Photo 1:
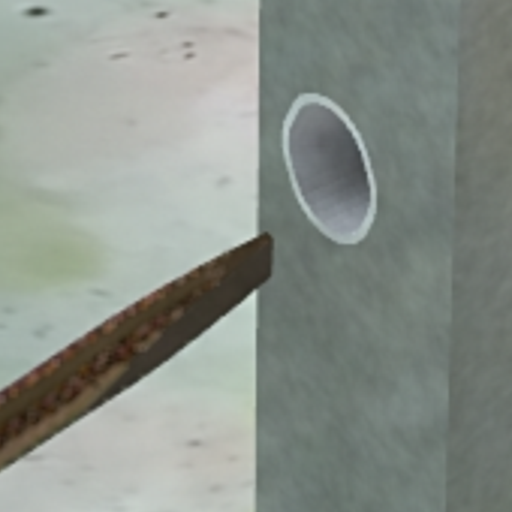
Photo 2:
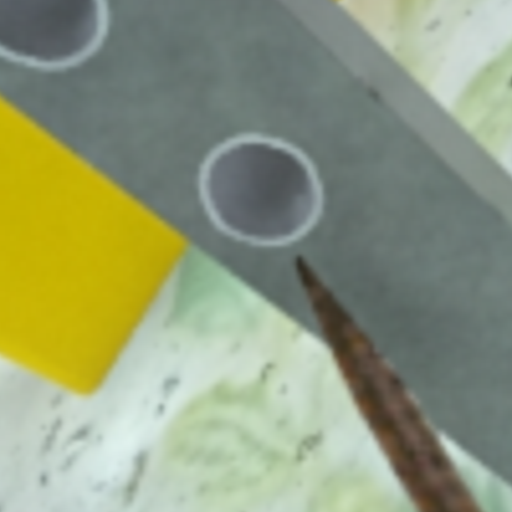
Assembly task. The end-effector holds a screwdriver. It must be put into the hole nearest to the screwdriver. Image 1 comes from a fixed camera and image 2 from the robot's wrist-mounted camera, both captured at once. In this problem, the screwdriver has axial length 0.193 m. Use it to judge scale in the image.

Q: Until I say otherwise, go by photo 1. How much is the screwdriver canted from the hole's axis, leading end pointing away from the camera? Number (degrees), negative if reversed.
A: -8.4
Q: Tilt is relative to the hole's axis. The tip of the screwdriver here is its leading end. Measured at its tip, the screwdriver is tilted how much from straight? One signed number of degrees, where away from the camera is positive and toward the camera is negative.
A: -8.4°
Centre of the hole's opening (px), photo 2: [262, 191]
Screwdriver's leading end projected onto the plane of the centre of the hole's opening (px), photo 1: [305, 237]
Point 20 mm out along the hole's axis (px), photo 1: [122, 258]
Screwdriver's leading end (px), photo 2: [308, 273]
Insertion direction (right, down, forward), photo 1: [0.74, -0.34, 0.58]
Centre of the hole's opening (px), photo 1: [329, 168]
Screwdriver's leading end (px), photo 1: [269, 253]
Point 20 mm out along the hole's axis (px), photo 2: [302, 286]
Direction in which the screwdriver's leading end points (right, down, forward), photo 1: [0.74, -0.51, 0.44]
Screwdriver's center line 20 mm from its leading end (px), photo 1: [67, 387]
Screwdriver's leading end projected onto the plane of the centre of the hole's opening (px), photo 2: [301, 257]
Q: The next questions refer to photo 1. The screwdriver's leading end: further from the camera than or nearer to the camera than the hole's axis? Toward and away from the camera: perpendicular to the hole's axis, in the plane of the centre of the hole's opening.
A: Further
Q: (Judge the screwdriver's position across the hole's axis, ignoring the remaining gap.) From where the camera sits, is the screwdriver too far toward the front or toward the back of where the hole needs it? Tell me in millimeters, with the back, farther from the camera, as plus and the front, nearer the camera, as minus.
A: +7.2 mm
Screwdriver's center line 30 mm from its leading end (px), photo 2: [422, 465]
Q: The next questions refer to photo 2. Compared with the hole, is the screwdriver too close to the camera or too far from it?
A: Too far
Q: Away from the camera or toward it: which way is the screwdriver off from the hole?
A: away
